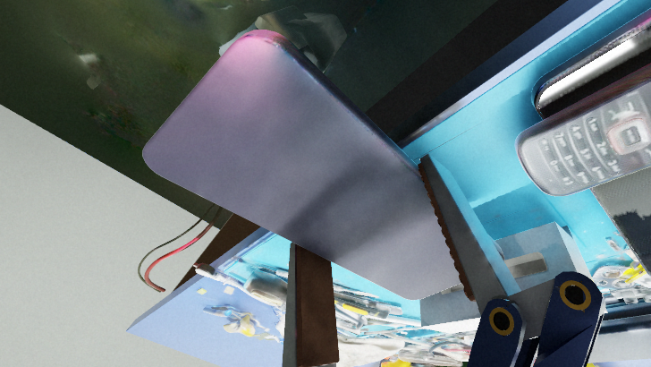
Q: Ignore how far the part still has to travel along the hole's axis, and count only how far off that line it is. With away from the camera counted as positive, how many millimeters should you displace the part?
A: -13.1 mm
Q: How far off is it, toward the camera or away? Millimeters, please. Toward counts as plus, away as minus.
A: -13.1 mm
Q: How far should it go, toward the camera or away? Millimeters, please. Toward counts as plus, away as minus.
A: +13.1 mm
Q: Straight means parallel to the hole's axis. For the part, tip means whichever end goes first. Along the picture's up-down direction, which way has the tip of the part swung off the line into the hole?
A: Downward
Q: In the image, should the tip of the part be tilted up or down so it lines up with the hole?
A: up
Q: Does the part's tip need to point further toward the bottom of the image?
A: No
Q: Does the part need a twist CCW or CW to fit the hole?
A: It needs a 9° twist CW.
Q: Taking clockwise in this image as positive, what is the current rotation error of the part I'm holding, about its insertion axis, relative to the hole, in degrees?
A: -9°
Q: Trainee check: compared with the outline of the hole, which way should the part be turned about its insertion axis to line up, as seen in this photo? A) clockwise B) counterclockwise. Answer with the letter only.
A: A
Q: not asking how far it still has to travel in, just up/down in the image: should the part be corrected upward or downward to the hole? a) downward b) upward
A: b
